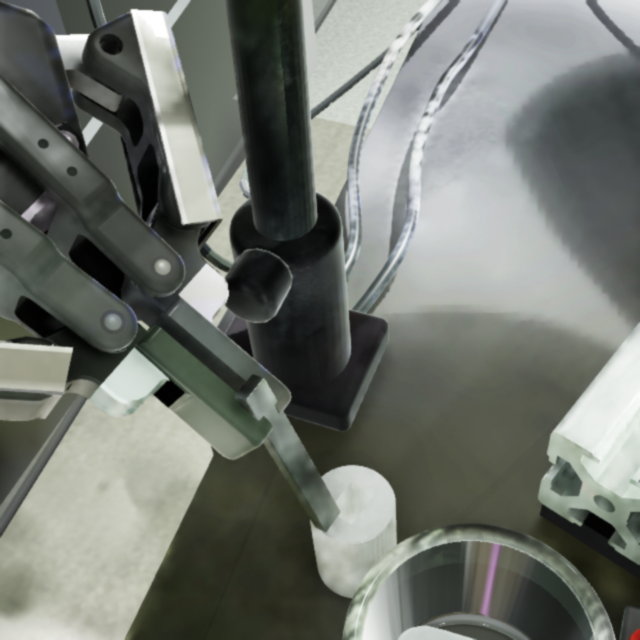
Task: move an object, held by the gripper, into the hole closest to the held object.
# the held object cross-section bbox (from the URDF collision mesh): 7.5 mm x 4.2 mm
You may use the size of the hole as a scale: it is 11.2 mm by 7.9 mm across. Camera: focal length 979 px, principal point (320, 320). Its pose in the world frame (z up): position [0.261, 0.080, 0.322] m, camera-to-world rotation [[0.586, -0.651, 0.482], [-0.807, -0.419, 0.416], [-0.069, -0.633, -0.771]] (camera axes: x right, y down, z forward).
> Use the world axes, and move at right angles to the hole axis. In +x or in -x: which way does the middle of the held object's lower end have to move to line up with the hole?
+x

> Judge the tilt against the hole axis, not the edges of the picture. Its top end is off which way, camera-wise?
Away from the camera.

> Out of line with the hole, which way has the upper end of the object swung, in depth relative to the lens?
Away from the lens
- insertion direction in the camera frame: [0.07, 0.63, 0.77]
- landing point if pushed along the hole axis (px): (329, 526)
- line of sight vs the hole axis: 29°
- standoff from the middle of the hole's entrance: 4 mm
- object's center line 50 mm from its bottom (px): (261, 406)

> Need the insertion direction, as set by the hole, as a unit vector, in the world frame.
[0.00, 0.00, -1.00]

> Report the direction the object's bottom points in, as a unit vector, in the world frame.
[0.07, -0.28, -0.96]

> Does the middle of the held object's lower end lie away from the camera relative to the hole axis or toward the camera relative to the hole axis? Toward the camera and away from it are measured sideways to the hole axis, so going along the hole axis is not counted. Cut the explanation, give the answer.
toward

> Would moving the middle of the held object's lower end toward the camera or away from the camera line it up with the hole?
away
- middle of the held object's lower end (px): (328, 520)
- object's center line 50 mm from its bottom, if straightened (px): (315, 418)
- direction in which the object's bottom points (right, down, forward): [0.33, 0.68, 0.66]

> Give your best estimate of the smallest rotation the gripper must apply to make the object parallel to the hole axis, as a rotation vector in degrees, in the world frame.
[16, 4, 0]
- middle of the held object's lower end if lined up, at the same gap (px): (351, 496)

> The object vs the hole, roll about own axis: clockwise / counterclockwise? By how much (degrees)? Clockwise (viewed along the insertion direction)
counterclockwise, 1°

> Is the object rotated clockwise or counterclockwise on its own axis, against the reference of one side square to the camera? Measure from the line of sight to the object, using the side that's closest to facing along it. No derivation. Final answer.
counterclockwise
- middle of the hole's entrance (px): (351, 502)

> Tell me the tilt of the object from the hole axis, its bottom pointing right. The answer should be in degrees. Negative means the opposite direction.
15

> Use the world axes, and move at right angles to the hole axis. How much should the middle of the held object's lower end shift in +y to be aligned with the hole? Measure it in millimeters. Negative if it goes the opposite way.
-1
